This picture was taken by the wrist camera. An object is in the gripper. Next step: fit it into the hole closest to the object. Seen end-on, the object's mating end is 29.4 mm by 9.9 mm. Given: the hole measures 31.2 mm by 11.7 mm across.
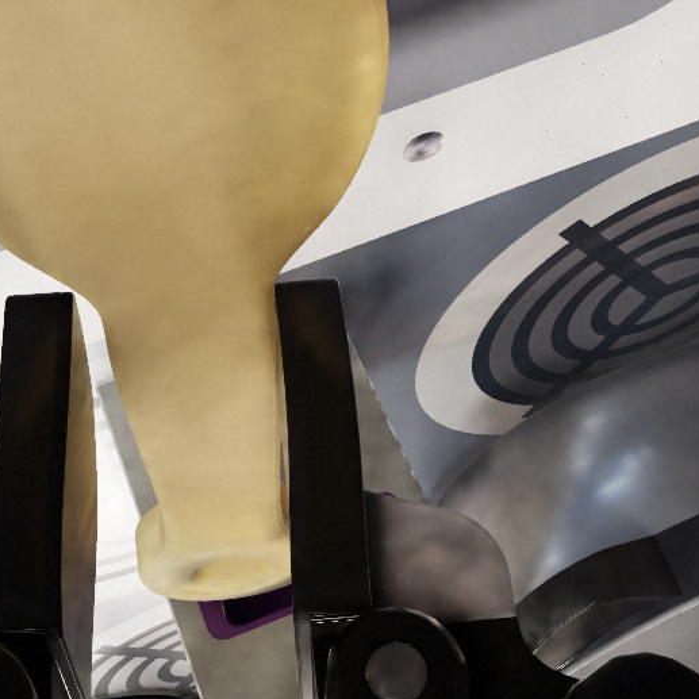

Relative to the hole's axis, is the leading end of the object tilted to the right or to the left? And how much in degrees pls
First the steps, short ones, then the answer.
Leading end at (234, 573)
50 mm back along its center line: (215, 450)
If it were straight, that would be at (191, 453)
The difference has a component of 23.8 px to the right
At about 7.37 px/mm, that's 23.8 / 7.37 = 3.2 mm
Its rear end leans asin(3.2 / 50) = 4° that way, so its leading end points to the left
=> 4 deg left
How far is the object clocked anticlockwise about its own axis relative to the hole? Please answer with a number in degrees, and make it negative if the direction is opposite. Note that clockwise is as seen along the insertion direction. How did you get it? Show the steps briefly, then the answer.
Across its leading end, its midline runs from (196, 578) to (271, 568)
Matched to the hole, that would run from (198, 586) to (269, 560)
So it's rolled about 12° clockwise
=> -12
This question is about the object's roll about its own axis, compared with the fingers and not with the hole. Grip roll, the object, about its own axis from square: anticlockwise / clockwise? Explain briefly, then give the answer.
Across its leading end, its midline runs from (196, 578) to (271, 568)
Square in the fingers, that would run from (196, 576) to (271, 570)
So it's rolled about 4° anticlockwise
=> anticlockwise
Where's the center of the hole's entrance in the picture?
(304, 563)
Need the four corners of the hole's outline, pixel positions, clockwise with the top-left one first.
(207, 565), (376, 499), (404, 561), (230, 629)
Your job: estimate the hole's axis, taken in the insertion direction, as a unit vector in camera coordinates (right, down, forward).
[0.12, 0.53, 0.84]
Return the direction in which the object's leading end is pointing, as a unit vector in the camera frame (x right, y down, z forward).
[0.05, 0.54, 0.84]
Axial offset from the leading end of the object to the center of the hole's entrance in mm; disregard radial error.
1.8 mm
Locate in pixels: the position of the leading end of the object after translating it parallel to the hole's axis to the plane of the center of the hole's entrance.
(235, 577)
